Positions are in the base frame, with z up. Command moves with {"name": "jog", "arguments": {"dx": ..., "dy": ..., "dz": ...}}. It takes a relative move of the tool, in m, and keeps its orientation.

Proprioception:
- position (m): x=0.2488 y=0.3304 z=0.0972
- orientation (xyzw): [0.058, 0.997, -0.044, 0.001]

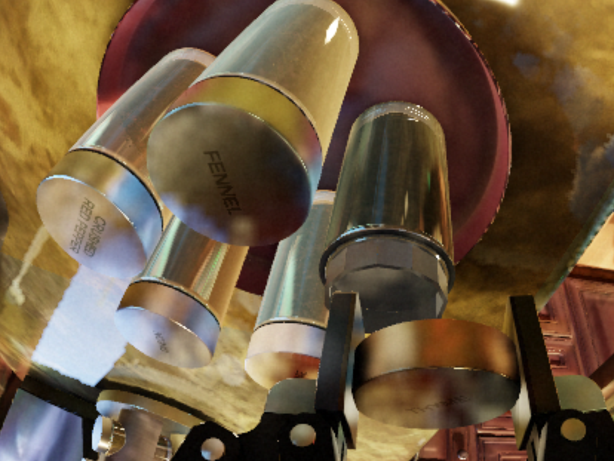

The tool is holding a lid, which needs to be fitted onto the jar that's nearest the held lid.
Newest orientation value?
[0.058, 0.997, -0.044, 0.001]
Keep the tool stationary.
{"name": "jog", "arguments": {"dx": 0.0000, "dy": 0.0000, "dz": 0.0000}}
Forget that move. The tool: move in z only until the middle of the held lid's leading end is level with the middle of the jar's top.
{"name": "jog", "arguments": {"dx": 0.0000, "dy": 0.0000, "dz": -0.0207}}
